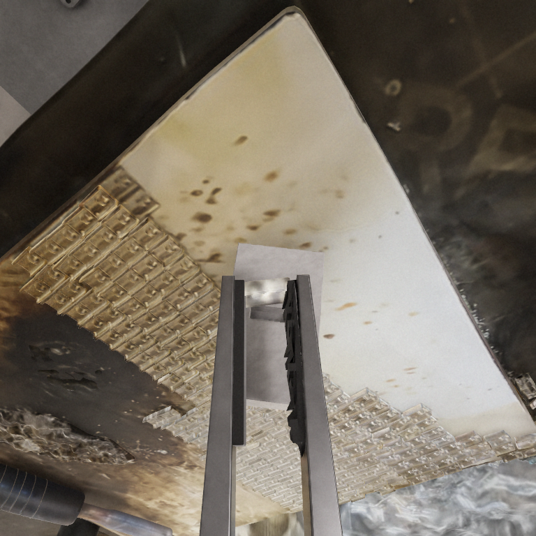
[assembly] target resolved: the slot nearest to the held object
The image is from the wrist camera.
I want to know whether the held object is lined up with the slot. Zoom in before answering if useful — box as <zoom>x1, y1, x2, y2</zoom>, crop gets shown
<zoom>220, 270, 330, 380</zoom>
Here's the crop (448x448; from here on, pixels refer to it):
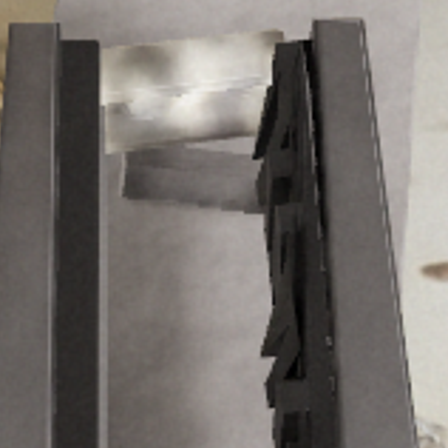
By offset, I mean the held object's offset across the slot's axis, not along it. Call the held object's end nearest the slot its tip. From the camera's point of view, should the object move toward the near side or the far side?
Toward the far side.
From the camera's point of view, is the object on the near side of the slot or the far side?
The near side.
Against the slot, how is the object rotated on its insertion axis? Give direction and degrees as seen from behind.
Anticlockwise 14°
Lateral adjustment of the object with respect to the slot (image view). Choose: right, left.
Right
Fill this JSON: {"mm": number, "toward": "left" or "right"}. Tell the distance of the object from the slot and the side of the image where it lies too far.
{"mm": 2, "toward": "left"}
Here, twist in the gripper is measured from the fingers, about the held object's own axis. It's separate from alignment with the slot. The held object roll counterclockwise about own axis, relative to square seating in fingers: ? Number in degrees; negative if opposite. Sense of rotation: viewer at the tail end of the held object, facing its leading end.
6
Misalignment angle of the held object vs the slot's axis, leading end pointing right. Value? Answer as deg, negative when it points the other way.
0
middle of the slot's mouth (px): (204, 178)
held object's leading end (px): (185, 121)
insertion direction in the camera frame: [-0.02, 0.42, 0.91]
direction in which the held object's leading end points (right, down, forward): [-0.02, 0.42, 0.91]
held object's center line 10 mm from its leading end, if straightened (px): (187, 76)
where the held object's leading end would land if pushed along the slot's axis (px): (180, 235)
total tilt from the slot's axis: 0°
